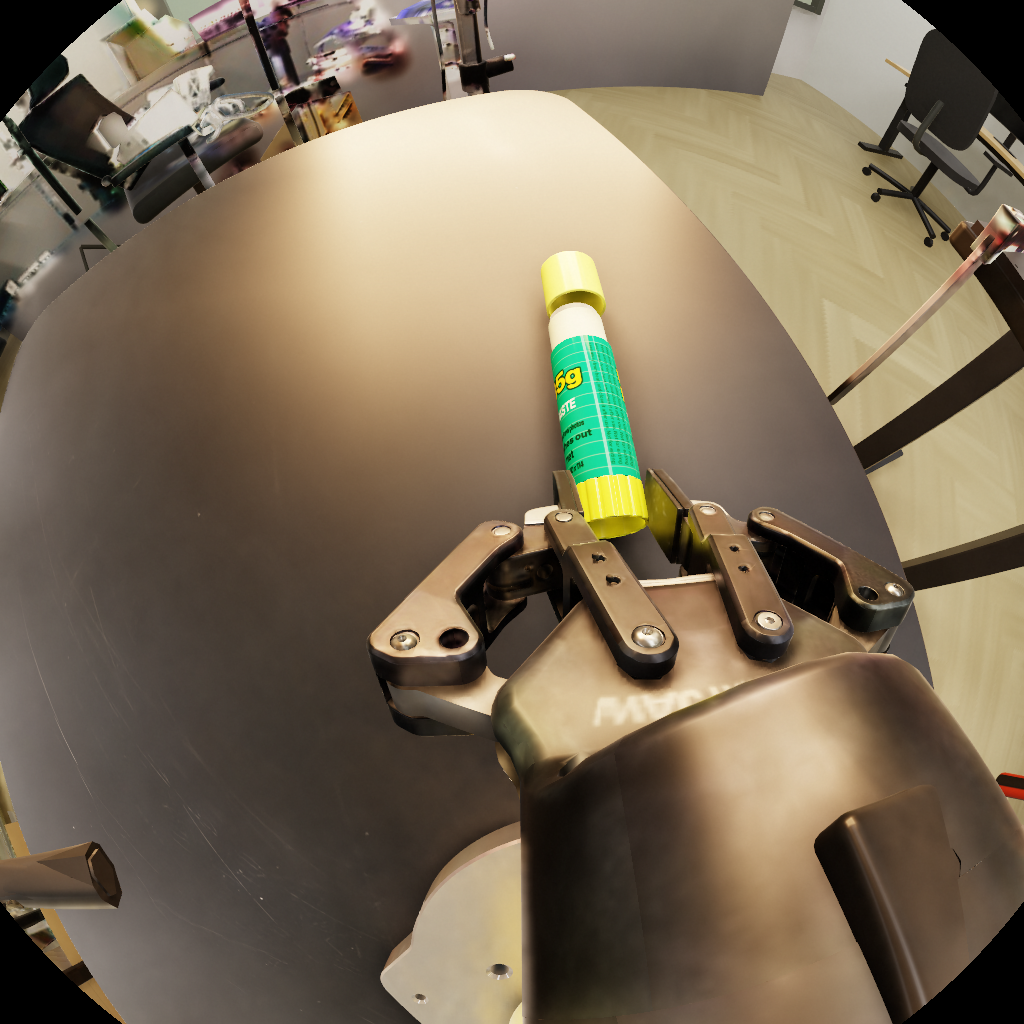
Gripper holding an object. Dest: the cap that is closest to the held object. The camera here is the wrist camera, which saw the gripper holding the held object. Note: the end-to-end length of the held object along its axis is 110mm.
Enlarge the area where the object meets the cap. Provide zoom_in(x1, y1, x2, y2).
zoom_in(420, 260, 670, 510)
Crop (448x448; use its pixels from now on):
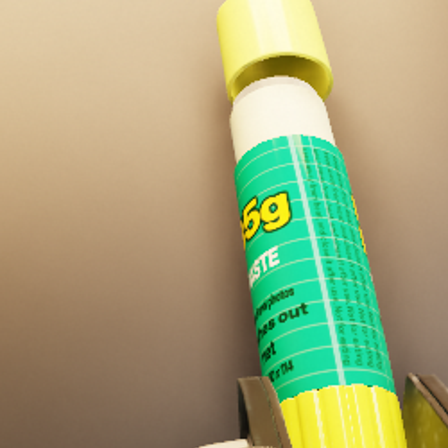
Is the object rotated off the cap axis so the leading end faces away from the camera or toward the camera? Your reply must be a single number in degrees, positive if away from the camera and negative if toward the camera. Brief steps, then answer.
Leading end at x=275, y=106
50 mm back along its center line: x=304, y=249
If it were straight, that would be at x=304, y=257
The difference has a component of 7.3 px toward the camera
At about 1.88 px/mm, that's 7.3 / 1.88 = 3.9 mm
Its rear end leans asin(3.9 / 50) = 4° that way, so its leading end points away from the camera
Answer: 4
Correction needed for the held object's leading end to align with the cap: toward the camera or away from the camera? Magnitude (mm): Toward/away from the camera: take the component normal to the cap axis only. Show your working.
Leading end at x=275, y=106, cap at x=280, y=88
Gap along the axis ≈ 3.8 mm
Pushed straight in, it lands at x=273, y=96
Its miss has a component of 6.4 px away from the camera
Scale that way ≈ 2.22 px/mm
Offset = 6.4 / 2.22 = 2.9 mm
Answer: Toward, 2.9 mm
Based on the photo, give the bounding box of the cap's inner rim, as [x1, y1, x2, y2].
[232, 56, 329, 117]
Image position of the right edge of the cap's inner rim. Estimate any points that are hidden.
x=329, y=80
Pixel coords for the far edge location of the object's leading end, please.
x=281, y=133
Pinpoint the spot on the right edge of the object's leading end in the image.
x=318, y=98
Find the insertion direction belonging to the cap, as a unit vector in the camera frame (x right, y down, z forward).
[-0.08, -0.96, 0.26]
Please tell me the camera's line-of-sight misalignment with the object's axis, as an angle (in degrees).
47°
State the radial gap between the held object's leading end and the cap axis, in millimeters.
3.8 mm
